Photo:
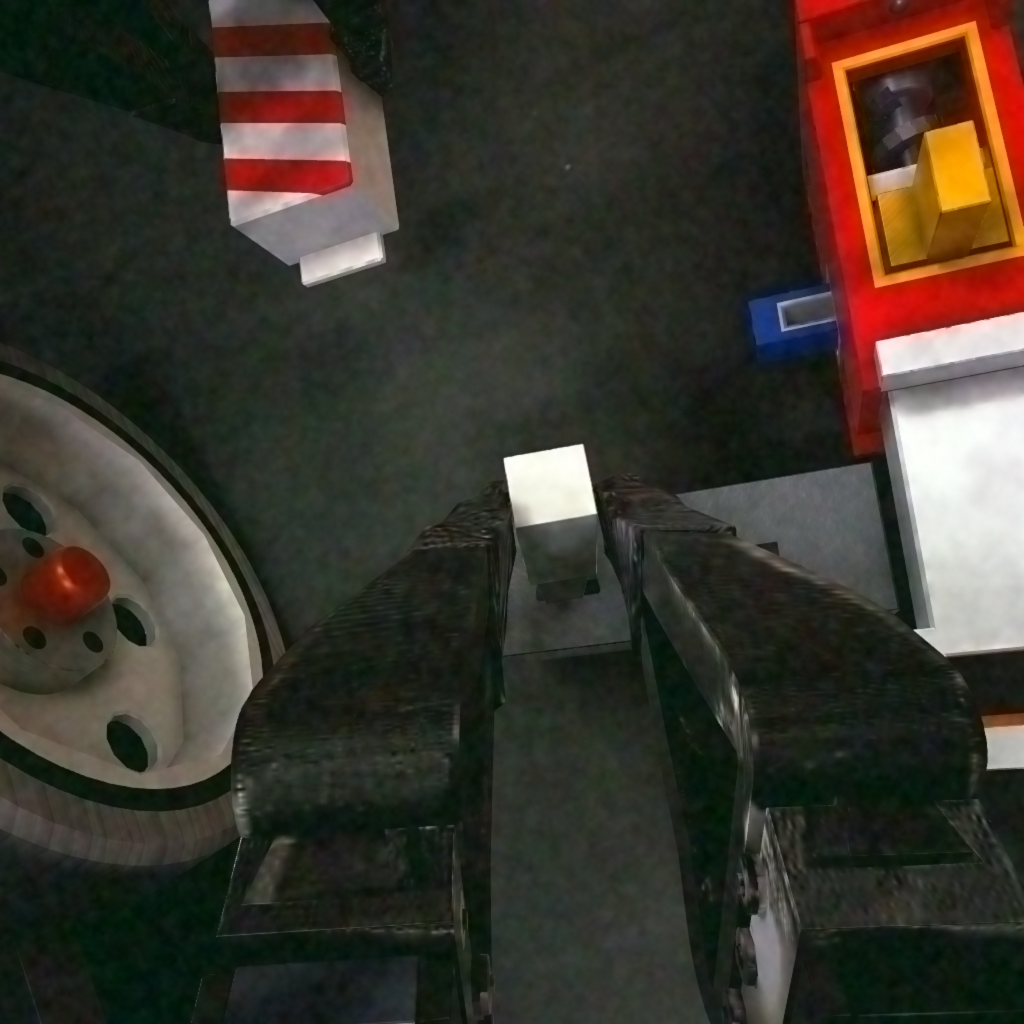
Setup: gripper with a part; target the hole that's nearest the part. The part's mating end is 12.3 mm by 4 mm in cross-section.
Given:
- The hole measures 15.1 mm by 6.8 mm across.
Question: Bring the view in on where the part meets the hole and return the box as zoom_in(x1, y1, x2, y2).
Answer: zoom_in(450, 490, 640, 680)
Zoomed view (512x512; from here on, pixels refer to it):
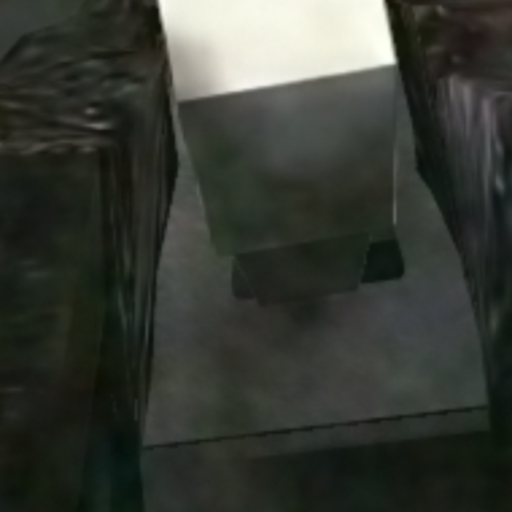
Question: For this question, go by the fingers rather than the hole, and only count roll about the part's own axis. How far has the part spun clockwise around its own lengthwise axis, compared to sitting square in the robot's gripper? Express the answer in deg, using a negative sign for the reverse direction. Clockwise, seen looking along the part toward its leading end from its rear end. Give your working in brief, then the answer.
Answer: Across its leading end, its midline runs from (253, 285) to (357, 267)
Square in the fingers, that would run from (253, 279) to (358, 272)
So it's rolled about 6° counterclockwise
=> -6
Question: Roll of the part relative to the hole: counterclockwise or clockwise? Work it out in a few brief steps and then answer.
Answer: Across its leading end, its midline runs from (253, 285) to (357, 267)
Matched to the hole, that would run from (253, 280) to (357, 271)
So it's rolled about 5° counterclockwise
=> Counterclockwise
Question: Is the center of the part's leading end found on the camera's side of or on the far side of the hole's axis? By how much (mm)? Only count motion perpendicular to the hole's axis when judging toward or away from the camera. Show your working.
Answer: Leading end at (305, 276), hole at (313, 250)
Gap along the axis ≈ 4.1 mm
Pushed straight in, it lands at (318, 279)
Its miss has a component of 13.4 px towards the camera
Scale that way ≈ 11.42 px/mm
Offset = 13.4 / 11.42 = 1.2 mm
=> 1.2 mm to the camera's side
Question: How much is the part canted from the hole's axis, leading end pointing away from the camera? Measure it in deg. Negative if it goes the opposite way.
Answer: +10
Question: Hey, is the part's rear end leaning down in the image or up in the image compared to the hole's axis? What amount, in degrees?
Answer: 14° up
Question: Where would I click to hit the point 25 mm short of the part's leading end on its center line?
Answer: (294, 190)
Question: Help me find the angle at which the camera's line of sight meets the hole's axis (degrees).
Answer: 16
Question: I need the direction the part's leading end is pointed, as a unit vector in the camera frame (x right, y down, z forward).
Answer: [0.09, 0.33, 0.94]
